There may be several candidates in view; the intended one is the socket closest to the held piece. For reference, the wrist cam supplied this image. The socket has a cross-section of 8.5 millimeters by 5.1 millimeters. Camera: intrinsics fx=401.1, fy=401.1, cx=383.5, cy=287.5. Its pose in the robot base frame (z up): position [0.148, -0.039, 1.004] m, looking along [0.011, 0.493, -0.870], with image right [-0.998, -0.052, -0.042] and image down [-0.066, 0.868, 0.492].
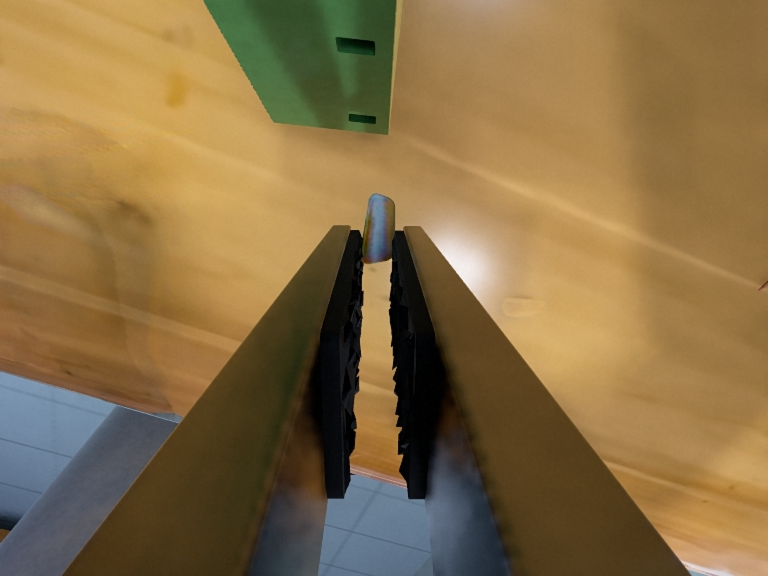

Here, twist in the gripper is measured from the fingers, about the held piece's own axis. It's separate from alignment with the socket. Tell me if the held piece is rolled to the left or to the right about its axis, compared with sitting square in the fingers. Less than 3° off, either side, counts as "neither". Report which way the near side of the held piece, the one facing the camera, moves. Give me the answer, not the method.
Right
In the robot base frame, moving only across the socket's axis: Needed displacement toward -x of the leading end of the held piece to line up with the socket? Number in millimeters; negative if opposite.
-9
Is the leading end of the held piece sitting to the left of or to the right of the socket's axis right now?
Right
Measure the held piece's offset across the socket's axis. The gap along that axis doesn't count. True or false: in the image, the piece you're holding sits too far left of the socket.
False
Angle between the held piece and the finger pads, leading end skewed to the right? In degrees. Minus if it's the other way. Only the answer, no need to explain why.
6
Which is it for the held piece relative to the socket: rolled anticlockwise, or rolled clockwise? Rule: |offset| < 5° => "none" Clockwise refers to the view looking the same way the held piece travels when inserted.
Clockwise
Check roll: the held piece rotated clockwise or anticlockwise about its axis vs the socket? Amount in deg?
Clockwise, 8°
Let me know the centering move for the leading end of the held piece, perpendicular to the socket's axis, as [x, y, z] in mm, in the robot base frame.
[9.0, -0.7, 0.5]
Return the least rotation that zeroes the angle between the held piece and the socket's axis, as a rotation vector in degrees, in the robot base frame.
[7, 0, 0]
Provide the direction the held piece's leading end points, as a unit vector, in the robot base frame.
[-0.04, -0.91, -0.42]
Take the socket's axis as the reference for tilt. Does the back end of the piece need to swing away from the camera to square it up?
No
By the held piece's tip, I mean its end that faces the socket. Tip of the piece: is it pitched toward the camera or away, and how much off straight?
Toward, 7°
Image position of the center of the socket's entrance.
(355, 46)
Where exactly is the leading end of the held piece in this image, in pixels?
(382, 194)
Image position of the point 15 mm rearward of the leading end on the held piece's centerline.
(374, 263)
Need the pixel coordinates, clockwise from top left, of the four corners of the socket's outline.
(335, 36), (375, 41), (375, 56), (337, 51)
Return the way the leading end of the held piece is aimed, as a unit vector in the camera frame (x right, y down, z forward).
[0.11, -0.99, -0.08]
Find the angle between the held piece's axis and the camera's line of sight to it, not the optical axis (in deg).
82°
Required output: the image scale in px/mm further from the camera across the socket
2.9
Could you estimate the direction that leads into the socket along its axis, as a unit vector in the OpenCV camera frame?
[0.10, -0.99, 0.04]
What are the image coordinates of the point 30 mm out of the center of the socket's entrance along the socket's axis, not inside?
(340, 182)
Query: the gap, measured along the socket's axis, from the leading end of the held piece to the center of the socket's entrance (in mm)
31 mm
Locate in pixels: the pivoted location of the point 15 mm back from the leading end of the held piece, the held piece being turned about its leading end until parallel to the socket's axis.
(374, 263)
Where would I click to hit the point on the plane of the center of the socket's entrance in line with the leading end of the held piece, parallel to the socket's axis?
(396, 52)
